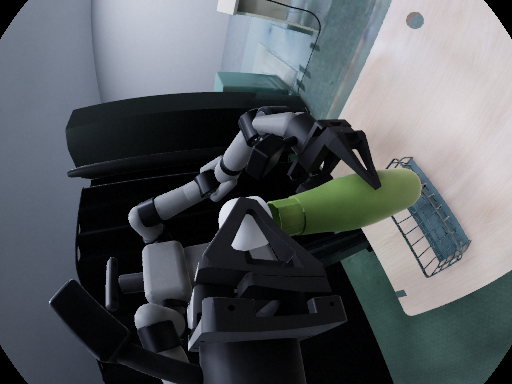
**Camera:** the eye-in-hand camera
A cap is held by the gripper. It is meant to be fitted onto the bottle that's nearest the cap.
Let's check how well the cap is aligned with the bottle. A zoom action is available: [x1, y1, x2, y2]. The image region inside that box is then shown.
[210, 170, 320, 280]
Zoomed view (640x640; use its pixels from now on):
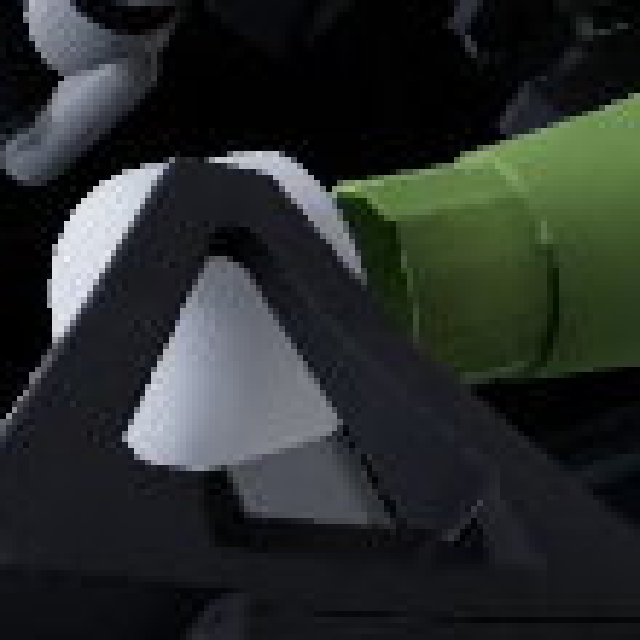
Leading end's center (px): (276, 297)
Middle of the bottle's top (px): (362, 295)
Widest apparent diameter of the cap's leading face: 292 px
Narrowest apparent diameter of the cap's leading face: 167 px
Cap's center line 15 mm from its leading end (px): (190, 315)
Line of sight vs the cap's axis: 55.4 degrees
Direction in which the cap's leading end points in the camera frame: [0.81, -0.09, 0.58]
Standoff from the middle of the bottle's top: 19.6 mm
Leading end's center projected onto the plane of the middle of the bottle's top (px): (393, 272)
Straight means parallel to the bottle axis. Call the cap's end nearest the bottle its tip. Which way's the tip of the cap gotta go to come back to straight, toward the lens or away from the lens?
Toward
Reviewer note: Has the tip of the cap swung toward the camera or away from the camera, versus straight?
The tip has swung 14.0° away from the camera.
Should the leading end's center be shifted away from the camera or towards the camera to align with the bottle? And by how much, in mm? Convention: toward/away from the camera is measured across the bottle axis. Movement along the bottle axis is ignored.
Unclear from this view: probably between 10.0 mm away and 20.0 mm away. I'd look again from closer, or from another side.
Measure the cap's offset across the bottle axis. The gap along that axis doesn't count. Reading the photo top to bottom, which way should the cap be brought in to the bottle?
Toward the bottom
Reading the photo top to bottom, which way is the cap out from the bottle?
Toward the top
